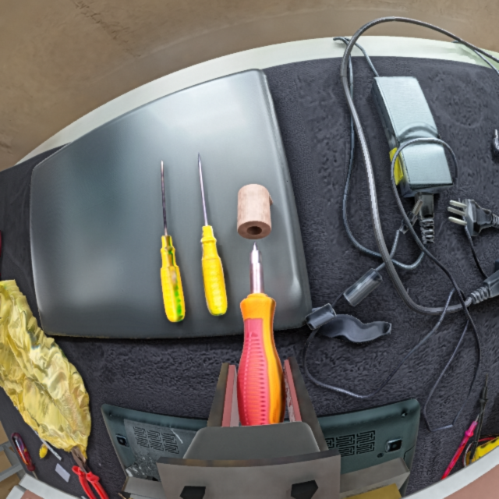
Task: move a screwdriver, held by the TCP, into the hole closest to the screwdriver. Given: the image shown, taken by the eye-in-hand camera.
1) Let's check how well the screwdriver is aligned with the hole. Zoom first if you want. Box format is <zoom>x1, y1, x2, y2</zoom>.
<zoom>200, 210, 300, 310</zoom>
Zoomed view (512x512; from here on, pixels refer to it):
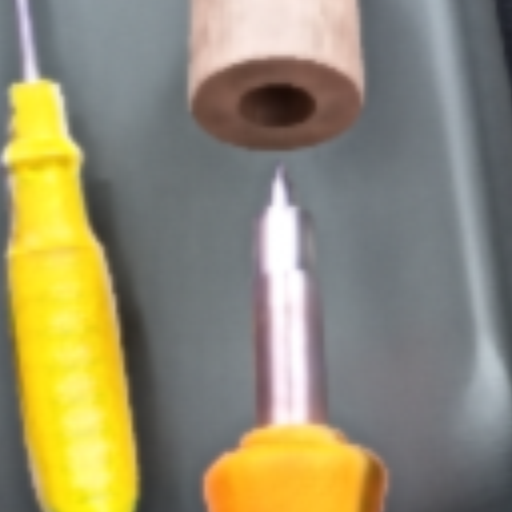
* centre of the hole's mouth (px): (276,106)
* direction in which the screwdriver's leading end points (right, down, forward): [-0.03, -0.88, 0.48]
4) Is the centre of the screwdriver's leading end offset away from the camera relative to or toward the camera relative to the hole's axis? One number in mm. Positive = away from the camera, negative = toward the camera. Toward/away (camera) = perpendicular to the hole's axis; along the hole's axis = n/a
4
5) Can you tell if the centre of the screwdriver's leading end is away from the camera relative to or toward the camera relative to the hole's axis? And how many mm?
away, 4 mm
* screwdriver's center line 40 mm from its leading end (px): (296,484)
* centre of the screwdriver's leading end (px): (280,162)
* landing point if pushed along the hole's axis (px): (279,123)
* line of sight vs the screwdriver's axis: 60 degrees
